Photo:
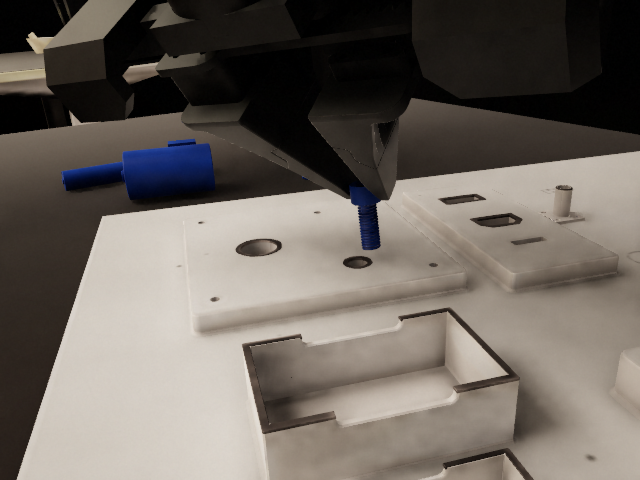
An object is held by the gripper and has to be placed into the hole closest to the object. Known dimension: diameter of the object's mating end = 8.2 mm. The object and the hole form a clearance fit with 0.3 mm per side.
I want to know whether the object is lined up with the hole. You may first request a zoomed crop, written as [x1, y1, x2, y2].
[320, 170, 430, 280]
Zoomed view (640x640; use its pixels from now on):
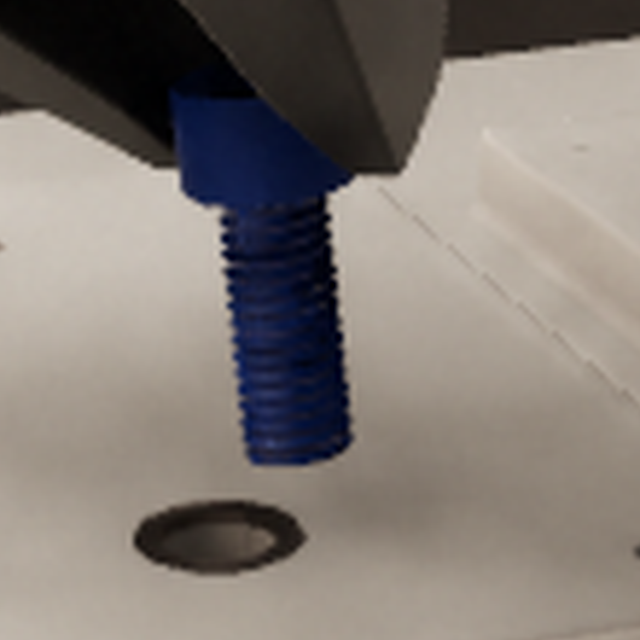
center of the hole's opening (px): [218, 535]
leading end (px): [298, 447]
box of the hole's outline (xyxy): [157, 511, 277, 560]
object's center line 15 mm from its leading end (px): [278, 253]
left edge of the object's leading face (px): [242, 453]
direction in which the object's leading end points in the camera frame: [0.13, 0.94, 0.32]
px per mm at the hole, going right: 13.6
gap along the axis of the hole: 5.4 mm
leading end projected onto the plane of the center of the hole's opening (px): [299, 514]

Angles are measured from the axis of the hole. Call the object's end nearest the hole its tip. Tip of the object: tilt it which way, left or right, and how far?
5° to the left

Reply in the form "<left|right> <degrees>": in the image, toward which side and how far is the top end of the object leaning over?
left 5

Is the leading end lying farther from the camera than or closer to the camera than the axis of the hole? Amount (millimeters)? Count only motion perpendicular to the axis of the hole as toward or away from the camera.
3.7 mm farther

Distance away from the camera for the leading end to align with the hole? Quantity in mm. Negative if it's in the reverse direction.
-3.7
